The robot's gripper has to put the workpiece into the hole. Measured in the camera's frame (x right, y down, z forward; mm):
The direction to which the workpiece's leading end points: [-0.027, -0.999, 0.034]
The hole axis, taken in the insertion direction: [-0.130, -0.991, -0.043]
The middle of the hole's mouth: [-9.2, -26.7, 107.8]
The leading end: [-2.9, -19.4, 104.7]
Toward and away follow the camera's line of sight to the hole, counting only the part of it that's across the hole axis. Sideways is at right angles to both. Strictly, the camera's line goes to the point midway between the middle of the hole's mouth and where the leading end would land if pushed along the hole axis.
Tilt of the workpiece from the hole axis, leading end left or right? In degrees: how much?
right, 6.0 degrees
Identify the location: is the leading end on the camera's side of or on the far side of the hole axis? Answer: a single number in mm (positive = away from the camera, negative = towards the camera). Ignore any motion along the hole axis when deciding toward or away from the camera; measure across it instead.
-4
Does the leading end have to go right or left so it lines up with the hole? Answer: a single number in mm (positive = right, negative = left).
-5
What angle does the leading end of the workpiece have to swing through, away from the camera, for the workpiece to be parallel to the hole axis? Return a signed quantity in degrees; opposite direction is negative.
-4.2
